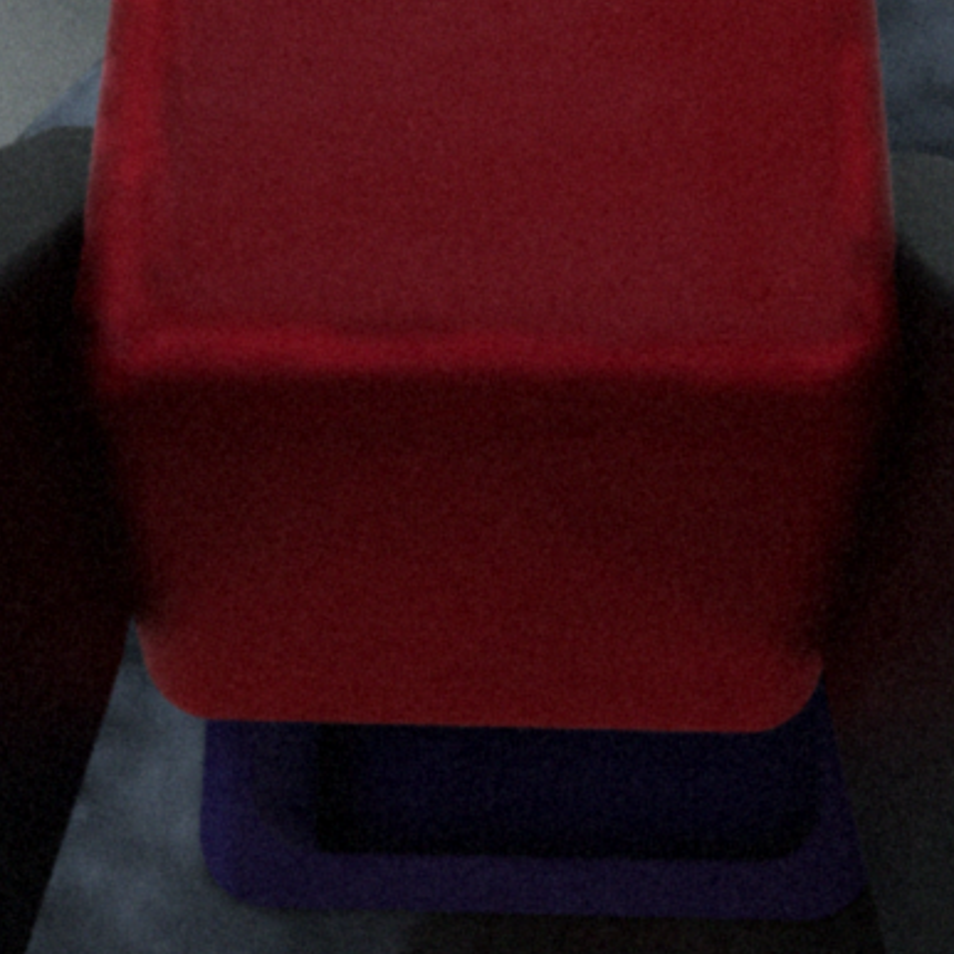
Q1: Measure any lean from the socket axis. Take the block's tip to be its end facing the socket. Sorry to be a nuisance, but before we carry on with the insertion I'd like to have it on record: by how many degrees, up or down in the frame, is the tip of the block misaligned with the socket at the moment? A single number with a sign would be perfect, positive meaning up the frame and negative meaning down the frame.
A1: -14°

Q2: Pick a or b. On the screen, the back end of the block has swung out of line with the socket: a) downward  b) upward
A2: b

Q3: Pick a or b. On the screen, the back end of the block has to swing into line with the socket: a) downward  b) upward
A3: a

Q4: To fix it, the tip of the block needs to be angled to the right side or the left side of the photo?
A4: It needs to be angled to the right side.

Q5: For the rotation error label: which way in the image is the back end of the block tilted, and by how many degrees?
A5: Right, 8°

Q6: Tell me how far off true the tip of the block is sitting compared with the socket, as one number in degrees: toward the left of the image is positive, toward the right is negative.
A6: 8°
